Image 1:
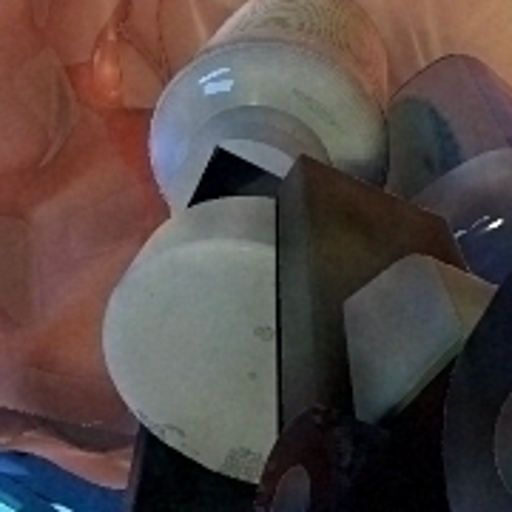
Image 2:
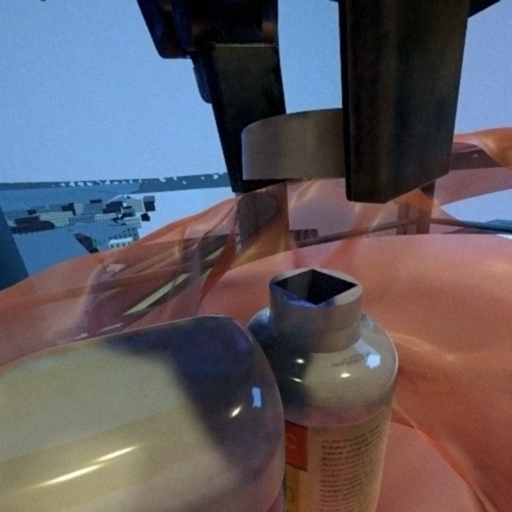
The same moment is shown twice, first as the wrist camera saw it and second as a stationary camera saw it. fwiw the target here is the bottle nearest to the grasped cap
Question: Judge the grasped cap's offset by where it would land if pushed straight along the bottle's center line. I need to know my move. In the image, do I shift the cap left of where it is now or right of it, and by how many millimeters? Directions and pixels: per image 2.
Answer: Left of it, 1 mm

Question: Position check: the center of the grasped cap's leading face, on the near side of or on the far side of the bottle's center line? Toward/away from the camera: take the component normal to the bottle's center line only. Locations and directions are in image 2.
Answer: near side

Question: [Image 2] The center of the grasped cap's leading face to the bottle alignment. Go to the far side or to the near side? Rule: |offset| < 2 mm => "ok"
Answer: far side

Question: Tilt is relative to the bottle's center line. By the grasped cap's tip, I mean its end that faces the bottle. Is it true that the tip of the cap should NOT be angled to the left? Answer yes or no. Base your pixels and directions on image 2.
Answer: yes

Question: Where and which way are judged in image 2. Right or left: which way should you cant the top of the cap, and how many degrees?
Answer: Left, 2 degrees

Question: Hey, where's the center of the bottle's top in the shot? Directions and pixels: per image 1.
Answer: [243, 210]

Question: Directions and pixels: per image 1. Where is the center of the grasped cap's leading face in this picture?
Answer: [262, 320]

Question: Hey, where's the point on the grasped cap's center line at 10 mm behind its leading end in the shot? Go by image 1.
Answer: [246, 370]

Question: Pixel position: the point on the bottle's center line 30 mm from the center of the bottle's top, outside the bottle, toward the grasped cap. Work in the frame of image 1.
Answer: [204, 308]

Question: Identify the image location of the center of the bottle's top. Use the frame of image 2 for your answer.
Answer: [313, 284]

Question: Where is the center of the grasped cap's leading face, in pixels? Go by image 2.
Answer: [318, 177]

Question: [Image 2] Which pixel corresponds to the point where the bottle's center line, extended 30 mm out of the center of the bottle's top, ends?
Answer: [314, 195]

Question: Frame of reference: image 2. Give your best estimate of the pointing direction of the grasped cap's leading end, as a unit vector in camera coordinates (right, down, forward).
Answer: [0.02, 0.95, 0.30]

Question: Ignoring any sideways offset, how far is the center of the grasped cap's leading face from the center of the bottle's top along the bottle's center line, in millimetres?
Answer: 35 mm

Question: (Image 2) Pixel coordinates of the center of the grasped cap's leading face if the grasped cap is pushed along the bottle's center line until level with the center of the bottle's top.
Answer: [316, 298]

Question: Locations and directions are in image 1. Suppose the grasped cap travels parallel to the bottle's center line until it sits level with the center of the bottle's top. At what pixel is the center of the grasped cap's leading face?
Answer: [294, 197]

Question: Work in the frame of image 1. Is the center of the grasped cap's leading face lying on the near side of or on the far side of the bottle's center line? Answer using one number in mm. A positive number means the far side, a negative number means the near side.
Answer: -6

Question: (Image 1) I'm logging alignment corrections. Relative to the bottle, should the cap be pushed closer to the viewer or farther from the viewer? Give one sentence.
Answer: It should be pushed farther from the viewer.
